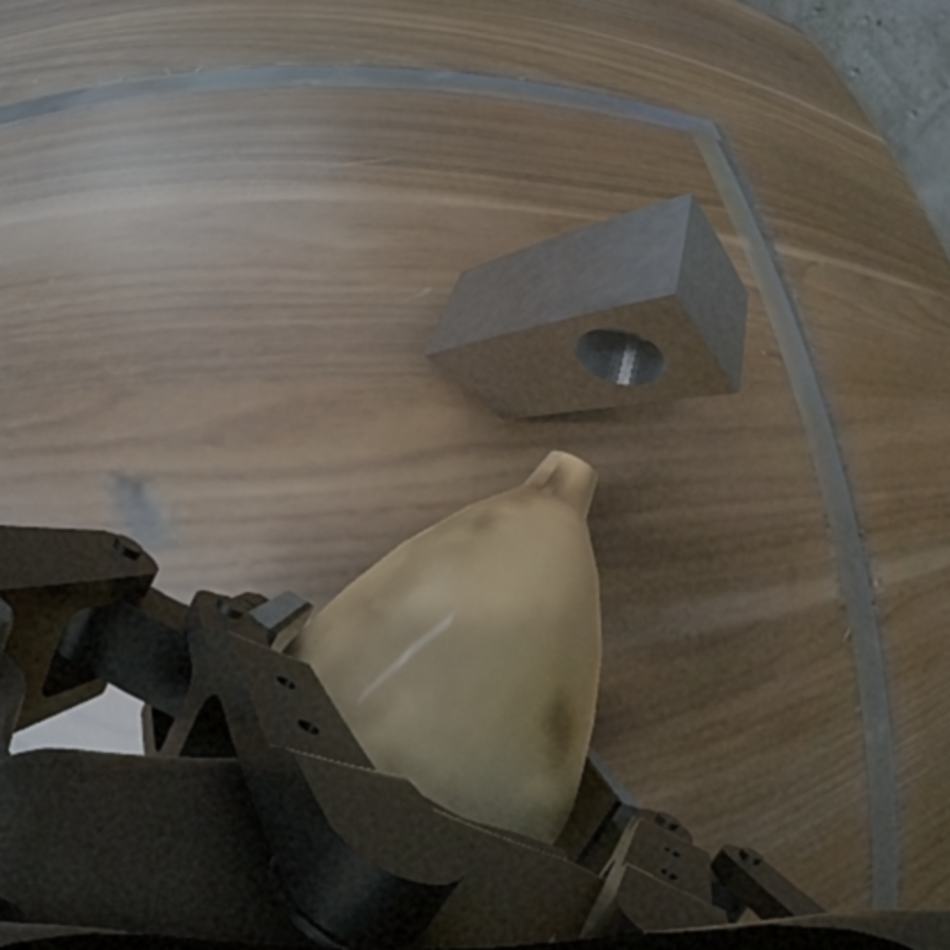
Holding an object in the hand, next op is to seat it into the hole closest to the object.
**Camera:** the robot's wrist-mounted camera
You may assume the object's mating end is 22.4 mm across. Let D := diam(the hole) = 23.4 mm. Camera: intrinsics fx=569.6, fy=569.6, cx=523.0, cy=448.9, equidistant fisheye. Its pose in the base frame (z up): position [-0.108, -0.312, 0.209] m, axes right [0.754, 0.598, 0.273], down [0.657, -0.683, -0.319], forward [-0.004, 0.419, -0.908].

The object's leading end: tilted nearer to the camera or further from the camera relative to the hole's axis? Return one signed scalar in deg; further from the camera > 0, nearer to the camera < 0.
-5
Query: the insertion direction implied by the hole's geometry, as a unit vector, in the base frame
[-0.36, 0.93, 0.00]
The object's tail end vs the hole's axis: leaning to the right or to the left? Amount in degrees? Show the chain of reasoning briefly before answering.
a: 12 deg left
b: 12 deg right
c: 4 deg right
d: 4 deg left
Leading end at [575, 461]
50 mm back along its center line: [467, 660]
If it were straight, that would be at [511, 679]
The difference has a component of 49.9 px to the left
At about 4.84 px/mm, that's 49.9 / 4.84 = 10.3 mm
Its tail end leans asin(10.3 / 50) = 12° that way, so its leading end points to the right
Answer: a
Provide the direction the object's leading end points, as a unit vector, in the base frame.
[-0.19, 0.97, 0.14]
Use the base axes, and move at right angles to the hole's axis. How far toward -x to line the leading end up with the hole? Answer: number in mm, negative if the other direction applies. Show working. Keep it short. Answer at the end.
Move to the right ≈ 3.8 mm, along [0.90, 0.35, 0.28]
Move further from the camera ≈ -0.2 mm, along [0.26, 0.10, -0.96]
x: 3.8 × 0.9 + -0.2 × 0.26 = 3.4 mm
Answer: -3.4
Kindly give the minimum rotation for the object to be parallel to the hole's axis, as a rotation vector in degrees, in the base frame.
[-7, -3, 10]
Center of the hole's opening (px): [619, 358]
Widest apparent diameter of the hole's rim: 93 px
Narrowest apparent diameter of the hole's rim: 53 px
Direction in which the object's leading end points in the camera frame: [0.47, -0.83, 0.28]
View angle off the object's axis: 72 deg
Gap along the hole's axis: 30.2 mm
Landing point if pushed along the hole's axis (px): [604, 355]
